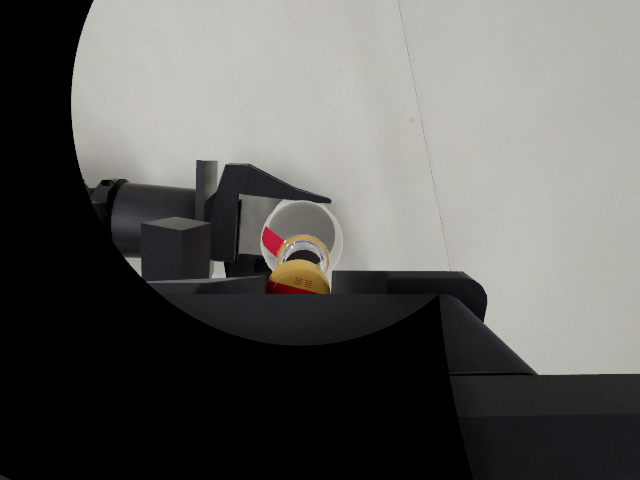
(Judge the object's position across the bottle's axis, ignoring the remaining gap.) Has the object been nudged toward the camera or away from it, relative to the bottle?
Away from it
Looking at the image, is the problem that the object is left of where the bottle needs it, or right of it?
It's left of it.
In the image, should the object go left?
No
